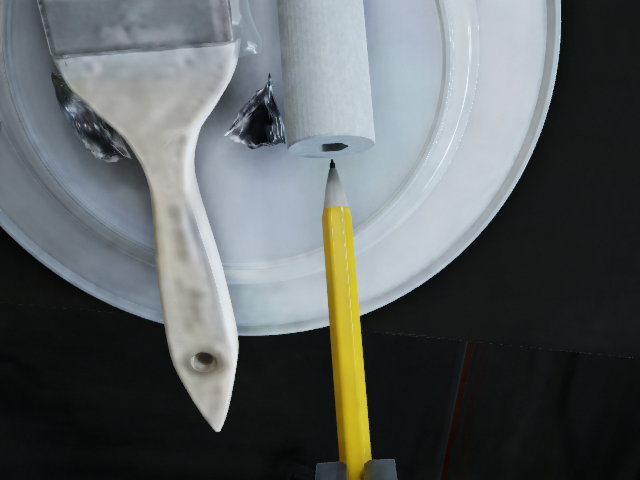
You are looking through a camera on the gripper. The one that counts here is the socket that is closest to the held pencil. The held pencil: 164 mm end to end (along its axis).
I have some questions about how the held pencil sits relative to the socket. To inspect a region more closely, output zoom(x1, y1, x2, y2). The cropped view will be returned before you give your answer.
zoom(210, 100, 380, 270)
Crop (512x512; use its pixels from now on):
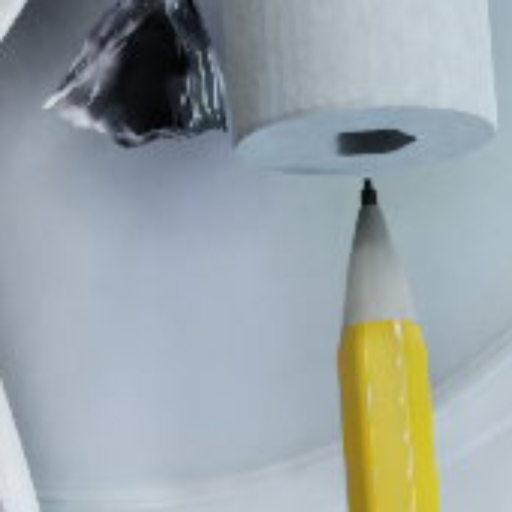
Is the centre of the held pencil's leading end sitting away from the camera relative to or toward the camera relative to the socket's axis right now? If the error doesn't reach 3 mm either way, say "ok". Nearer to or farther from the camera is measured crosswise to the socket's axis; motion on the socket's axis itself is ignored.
Away
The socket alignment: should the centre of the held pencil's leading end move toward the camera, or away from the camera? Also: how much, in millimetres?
Toward, 9.5 mm
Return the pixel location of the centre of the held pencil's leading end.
[367, 179]
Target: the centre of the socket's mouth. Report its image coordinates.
[365, 142]
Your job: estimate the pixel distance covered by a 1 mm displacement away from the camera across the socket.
3.1
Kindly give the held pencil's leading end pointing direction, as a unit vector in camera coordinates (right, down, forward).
[-0.07, -0.97, 0.23]
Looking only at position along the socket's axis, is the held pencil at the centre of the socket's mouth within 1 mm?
Yes
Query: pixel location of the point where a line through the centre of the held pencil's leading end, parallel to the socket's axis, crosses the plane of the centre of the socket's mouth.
[366, 171]
